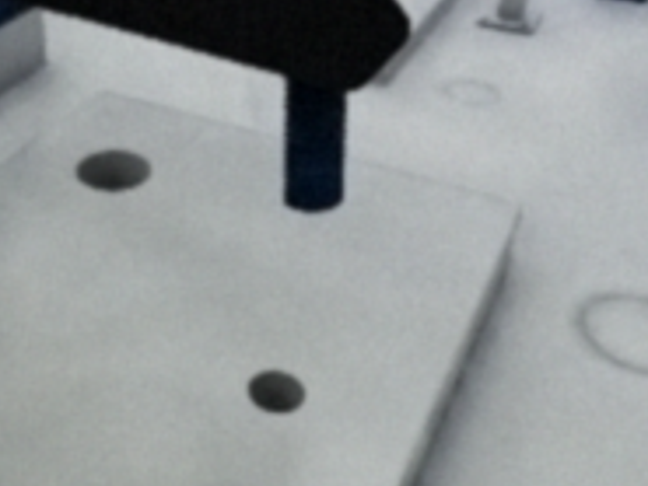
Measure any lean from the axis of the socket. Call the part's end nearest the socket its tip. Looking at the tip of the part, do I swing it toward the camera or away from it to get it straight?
Away
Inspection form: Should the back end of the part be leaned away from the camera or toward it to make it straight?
The back end should be leaned 8.9° toward the camera.
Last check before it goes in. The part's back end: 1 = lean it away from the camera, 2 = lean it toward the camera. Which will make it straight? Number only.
2
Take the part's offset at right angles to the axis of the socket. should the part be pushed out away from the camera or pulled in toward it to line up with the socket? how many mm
pulled in toward the camera, 3.6 mm
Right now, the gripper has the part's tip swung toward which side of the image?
Right
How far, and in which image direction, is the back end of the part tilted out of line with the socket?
5.3° to the left
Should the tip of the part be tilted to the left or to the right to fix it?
The tip should be tilted to the left.
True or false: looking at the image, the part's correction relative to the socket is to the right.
False
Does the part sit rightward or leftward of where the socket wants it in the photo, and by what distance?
Rightward, 2.0 mm
